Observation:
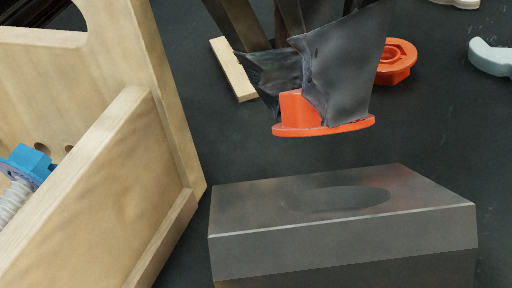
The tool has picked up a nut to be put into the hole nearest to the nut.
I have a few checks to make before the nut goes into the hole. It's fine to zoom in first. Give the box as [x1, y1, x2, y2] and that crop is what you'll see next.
[180, 58, 410, 288]
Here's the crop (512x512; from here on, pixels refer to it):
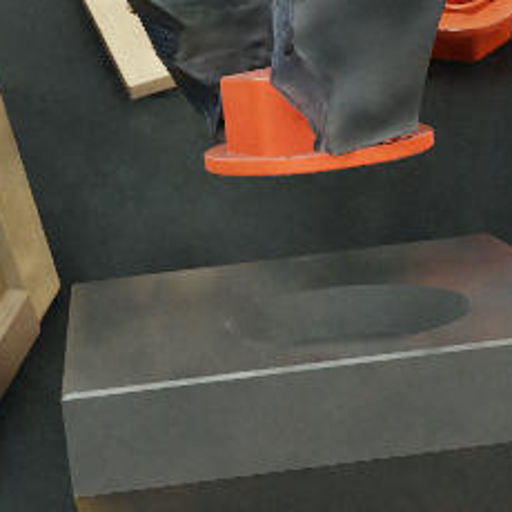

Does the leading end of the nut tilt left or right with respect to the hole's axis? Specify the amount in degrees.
right, 1 degree

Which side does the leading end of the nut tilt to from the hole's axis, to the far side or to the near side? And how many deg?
far side, 1 degree

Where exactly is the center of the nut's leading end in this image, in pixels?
(318, 157)

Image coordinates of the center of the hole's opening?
(347, 312)

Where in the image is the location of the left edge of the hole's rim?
(226, 322)

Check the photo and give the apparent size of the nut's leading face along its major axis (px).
229 px

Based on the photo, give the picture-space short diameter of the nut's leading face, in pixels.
30 px

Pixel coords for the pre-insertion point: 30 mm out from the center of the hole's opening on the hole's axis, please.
(328, 119)

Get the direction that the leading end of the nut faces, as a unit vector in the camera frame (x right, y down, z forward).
[0.13, 0.98, 0.14]

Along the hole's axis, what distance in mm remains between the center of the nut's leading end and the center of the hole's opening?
24.5 mm
